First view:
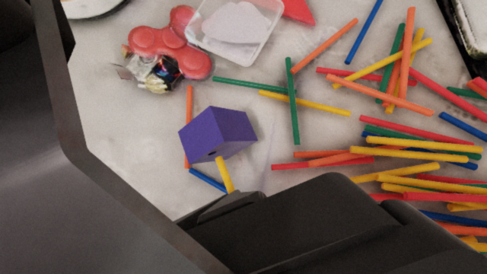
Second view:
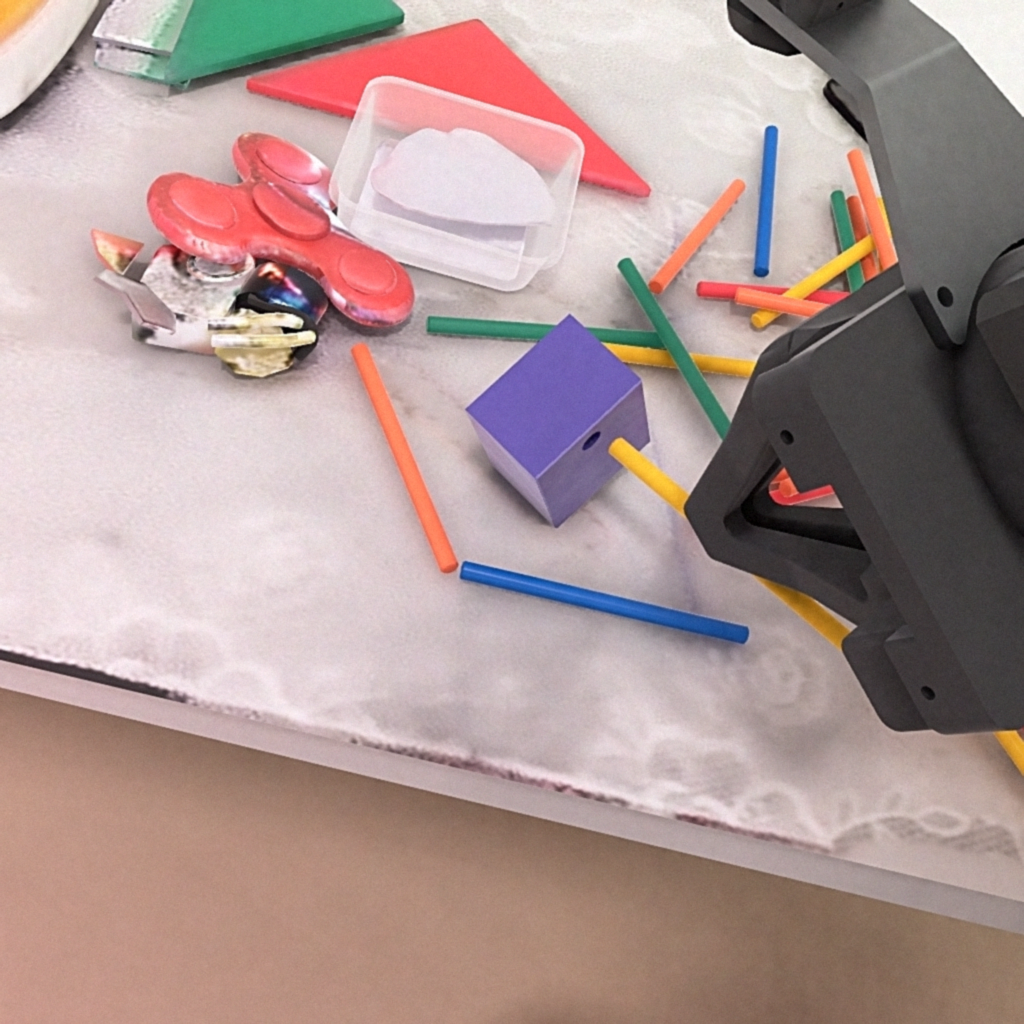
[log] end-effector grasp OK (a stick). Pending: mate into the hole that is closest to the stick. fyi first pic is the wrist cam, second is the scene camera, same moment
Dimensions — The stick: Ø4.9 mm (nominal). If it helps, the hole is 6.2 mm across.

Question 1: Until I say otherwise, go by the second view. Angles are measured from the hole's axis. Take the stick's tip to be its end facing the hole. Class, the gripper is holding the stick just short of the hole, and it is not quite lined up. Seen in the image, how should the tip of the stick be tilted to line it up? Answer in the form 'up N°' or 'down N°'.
up 3°

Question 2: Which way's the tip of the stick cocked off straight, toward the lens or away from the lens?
Away

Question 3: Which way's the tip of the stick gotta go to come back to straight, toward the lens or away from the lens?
Toward

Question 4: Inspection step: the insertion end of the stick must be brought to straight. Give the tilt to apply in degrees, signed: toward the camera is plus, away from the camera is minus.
2°

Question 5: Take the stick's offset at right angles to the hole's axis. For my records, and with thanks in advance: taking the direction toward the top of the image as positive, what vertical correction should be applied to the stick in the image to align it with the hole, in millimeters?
-3.2 mm
